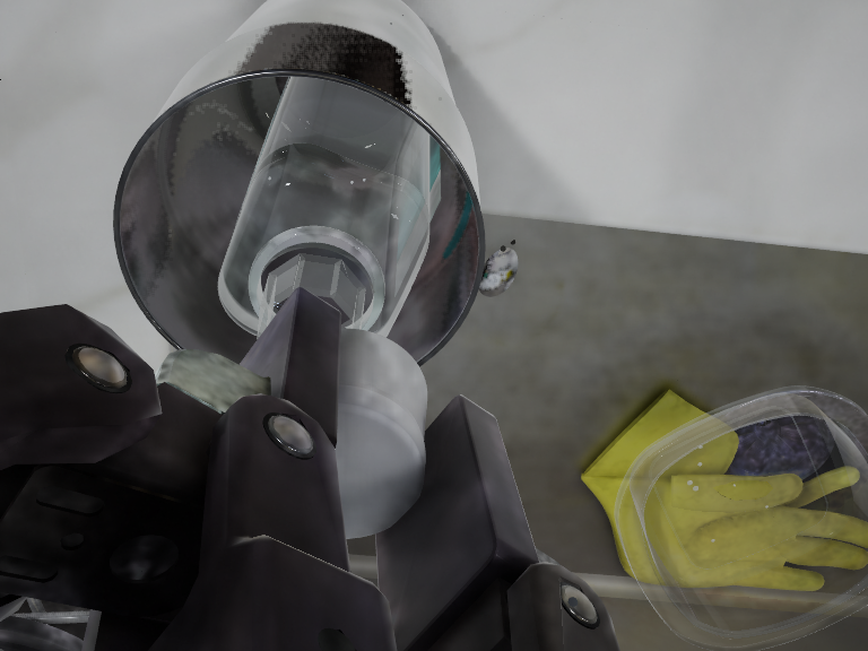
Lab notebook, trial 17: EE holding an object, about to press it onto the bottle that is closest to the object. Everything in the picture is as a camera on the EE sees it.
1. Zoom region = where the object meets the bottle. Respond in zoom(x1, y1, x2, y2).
zoom(230, 200, 560, 530)
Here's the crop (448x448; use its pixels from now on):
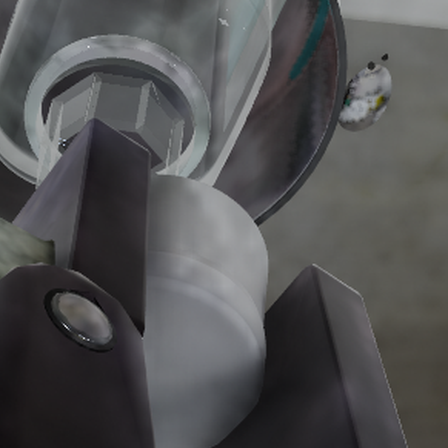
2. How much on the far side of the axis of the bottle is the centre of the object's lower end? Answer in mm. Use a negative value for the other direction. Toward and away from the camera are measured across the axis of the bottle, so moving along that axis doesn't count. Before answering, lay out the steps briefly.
Leading end at (162, 261), bottle at (107, 177)
Gap along the axis ≈ 20.4 mm
Pushed straight on, it lands at (173, 160)
Its miss has a component of 26.7 px to the near side
Scale that way ≈ 6.81 px/mm
Offset = 26.7 / 6.81 = 3.9 mm
=> -3.9
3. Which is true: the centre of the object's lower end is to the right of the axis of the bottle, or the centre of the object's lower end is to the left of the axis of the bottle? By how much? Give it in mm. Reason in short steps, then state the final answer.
Leading end at (162, 261), bottle at (107, 177)
Gap along the axis ≈ 20.4 mm
Pushed straight on, it lands at (173, 160)
Its miss has a component of 63.5 px right
Scale that way ≈ 8.22 px/mm
Offset = 63.5 / 8.22 = 7.7 mm
=> 7.7 mm right
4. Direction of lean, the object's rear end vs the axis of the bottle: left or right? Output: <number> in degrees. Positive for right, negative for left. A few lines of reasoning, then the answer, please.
Leading end at (162, 261)
10 mm back along its center line: (153, 319)
If it were straight, that would be at (155, 320)
The difference has a component of 2.5 px left
At about 9.8 px/mm, that's 2.5 / 9.8 = 0.3 mm
Its rear end leans asin(0.3 / 10) = 2° that way, so its leading end points right
=> -2
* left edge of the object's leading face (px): (56, 244)
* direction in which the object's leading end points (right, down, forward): [0.02, -0.54, 0.84]
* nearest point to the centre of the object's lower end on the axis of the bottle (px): (87, 279)
